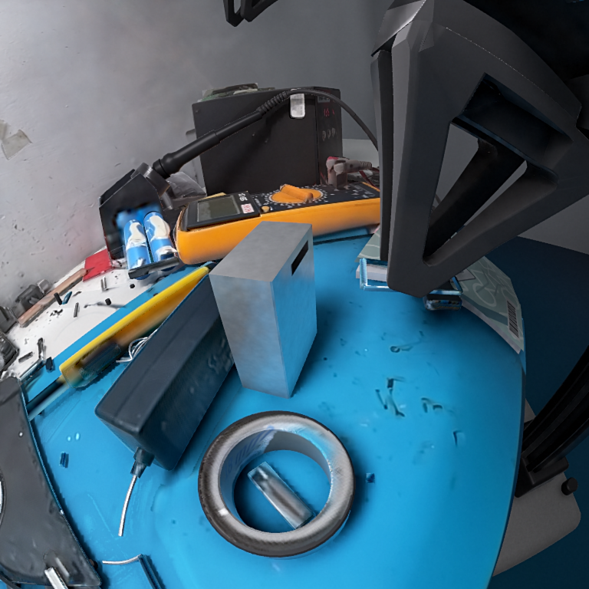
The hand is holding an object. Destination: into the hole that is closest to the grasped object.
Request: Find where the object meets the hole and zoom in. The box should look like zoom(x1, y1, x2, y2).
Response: zoom(250, 120, 530, 400)
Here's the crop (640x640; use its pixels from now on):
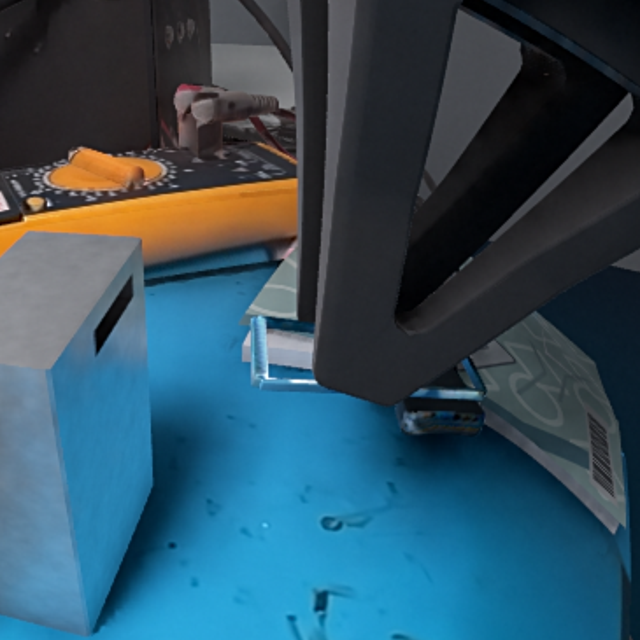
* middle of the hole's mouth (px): (115, 312)
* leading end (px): (251, 349)
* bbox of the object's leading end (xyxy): [250, 313, 252, 389]
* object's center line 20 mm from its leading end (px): (370, 367)
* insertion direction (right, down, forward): [-0.94, -0.14, 0.30]
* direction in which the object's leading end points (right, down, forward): [-0.99, -0.13, 0.08]
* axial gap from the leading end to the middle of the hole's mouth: 23.9 mm
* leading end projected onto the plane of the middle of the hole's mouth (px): (108, 332)
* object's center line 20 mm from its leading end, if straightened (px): (375, 365)

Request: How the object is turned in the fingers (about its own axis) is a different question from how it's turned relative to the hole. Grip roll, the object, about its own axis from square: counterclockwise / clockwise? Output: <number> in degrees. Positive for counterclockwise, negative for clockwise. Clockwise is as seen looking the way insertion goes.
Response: 8

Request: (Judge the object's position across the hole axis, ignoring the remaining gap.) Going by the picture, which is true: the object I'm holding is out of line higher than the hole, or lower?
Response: lower

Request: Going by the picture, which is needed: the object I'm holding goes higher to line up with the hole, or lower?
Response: higher

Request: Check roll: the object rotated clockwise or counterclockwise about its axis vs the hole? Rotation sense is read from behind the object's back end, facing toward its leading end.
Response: counterclockwise

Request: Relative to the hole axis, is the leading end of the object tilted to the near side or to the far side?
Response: near side

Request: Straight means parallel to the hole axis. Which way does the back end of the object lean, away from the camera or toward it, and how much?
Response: Away from the camera, 13 degrees.
